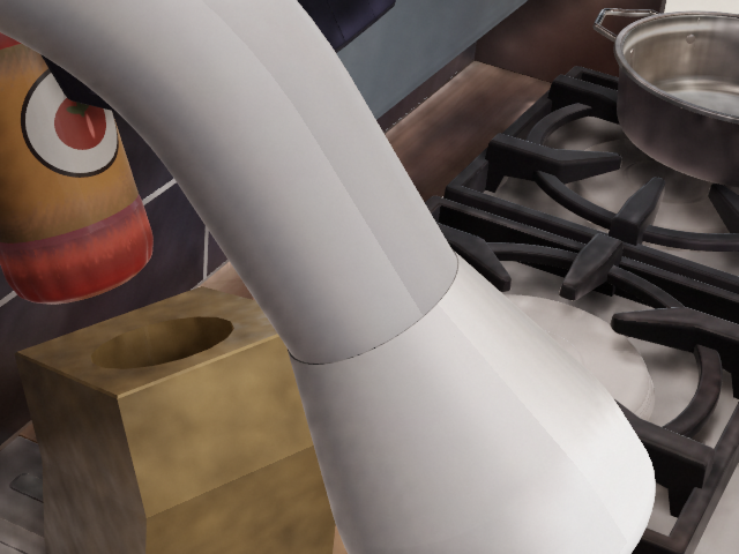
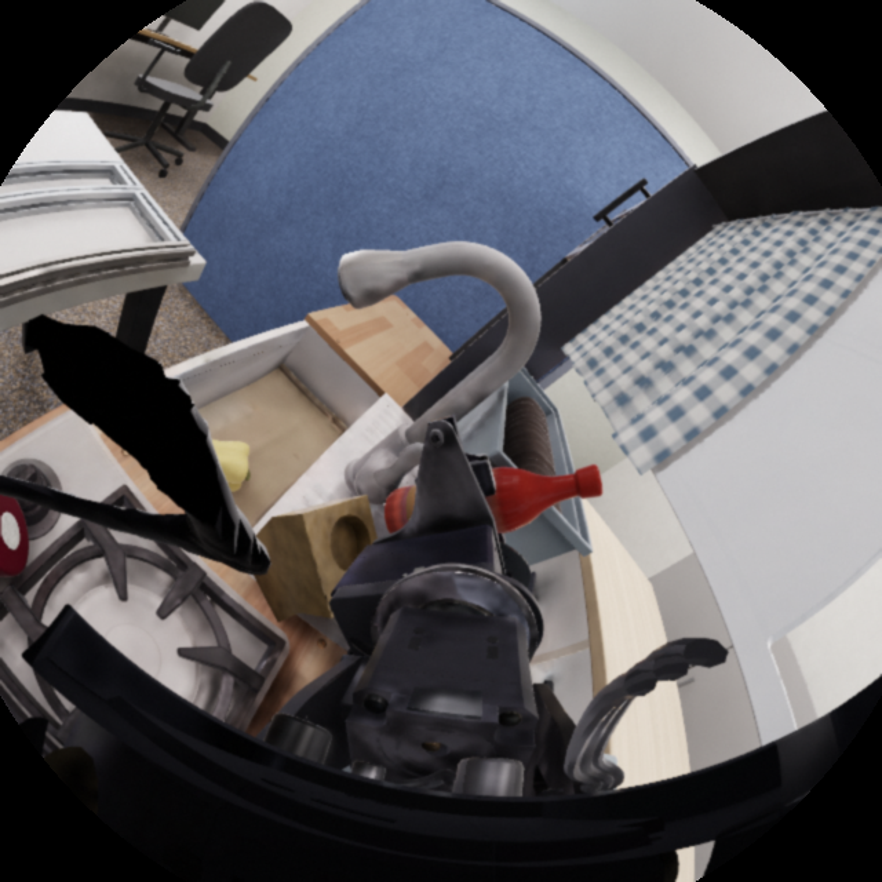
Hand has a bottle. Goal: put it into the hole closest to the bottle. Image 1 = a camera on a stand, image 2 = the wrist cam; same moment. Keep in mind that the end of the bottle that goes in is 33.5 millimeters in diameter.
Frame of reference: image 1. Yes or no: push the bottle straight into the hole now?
No. Tilt the bottle's tail end 4° right and 3° to the far side, pivoting on its leading end. Shift the bottle 13 mm right and 16 mm to the far side. Then slide it straight in.
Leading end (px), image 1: [88, 282]
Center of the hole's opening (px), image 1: [162, 341]
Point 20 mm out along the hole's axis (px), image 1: [143, 262]
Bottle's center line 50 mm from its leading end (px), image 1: [17, 67]
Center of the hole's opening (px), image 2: [351, 543]
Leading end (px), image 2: [395, 517]
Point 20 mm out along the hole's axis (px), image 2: [378, 542]
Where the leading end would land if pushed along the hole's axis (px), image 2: [367, 520]
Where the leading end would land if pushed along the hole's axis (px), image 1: [111, 374]
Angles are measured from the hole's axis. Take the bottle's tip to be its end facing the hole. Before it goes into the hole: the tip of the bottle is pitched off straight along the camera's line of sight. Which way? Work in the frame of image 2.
Toward the lens
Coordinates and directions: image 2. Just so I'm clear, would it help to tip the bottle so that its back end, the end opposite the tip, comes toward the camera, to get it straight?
Yes
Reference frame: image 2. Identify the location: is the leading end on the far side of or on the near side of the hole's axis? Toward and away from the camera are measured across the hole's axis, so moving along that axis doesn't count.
Far side
